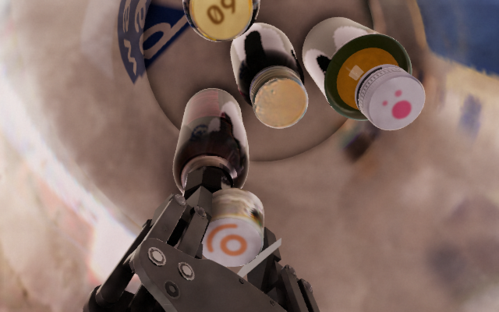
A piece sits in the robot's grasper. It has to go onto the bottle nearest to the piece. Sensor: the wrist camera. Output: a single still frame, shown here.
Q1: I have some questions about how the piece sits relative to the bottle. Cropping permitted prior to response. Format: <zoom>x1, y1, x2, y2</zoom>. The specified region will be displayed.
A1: <zoom>150, 112, 350, 312</zoom>
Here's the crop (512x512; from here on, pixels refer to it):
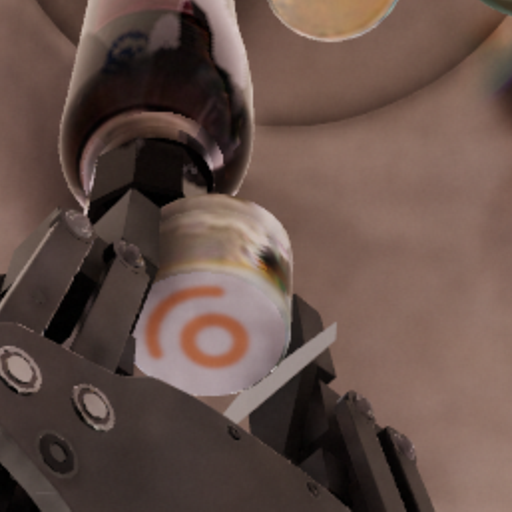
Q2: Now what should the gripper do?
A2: Tilt the piece's rear end 4° right, pivoting on its leading end. Move the piece 14 mm left and 3 mm away from the camera. Then slide it straight on.
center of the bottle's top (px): (143,234)
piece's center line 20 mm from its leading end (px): (206,331)
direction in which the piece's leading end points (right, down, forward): [0.00, -0.46, 0.89]
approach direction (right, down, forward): [-0.06, -0.48, 0.88]
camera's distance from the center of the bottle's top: 19.5 cm
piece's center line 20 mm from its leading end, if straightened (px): (213,333)
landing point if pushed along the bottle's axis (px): (210,224)
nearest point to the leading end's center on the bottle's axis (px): (140,273)
